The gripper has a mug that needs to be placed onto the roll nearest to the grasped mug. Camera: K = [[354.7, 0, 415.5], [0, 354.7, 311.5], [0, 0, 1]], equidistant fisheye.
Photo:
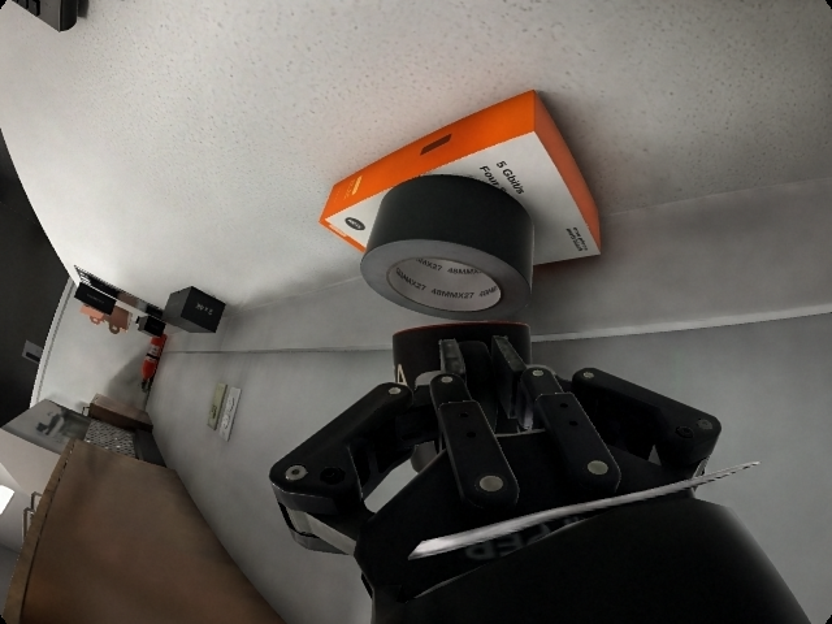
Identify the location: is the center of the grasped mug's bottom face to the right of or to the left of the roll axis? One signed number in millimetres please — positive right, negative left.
16.0
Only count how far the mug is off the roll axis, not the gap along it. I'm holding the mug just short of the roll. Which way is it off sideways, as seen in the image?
Right.
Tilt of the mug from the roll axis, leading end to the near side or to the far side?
Near side
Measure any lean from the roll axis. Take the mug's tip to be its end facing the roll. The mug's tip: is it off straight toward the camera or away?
Toward, by 11°.
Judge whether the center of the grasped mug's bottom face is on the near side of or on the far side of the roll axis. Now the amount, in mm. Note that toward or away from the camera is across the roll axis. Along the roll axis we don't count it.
1.9 mm to the near side
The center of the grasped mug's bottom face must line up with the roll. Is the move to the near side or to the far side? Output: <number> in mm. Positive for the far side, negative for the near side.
1.9
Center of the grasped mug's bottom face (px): (461, 332)
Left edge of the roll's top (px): (360, 274)
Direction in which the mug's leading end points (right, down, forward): [-0.04, -0.98, 0.18]
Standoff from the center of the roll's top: 29.1 mm
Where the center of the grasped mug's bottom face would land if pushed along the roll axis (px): (467, 291)
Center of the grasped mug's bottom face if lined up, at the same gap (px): (436, 328)
